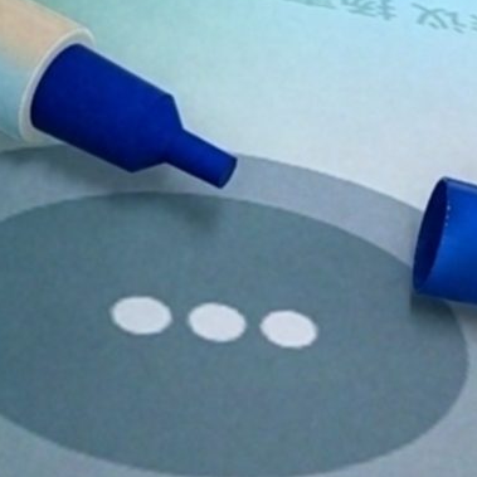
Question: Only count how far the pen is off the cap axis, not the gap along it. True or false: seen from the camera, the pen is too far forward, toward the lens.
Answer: True
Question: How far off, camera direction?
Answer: 1 mm too close to the camera.
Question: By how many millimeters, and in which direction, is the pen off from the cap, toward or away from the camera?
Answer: 1 mm toward the camera
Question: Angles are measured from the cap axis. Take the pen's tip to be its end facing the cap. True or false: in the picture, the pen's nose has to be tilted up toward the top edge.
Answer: True
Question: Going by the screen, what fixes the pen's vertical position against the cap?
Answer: Bring it lower
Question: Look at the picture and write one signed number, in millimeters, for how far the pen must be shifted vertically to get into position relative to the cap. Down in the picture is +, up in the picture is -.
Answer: +2 mm
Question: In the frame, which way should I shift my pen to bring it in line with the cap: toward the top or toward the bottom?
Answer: bottom
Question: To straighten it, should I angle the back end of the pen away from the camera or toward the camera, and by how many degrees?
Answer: Toward the camera, 17.7 degrees
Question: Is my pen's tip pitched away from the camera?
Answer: No.
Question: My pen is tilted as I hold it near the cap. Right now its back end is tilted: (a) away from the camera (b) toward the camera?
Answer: a
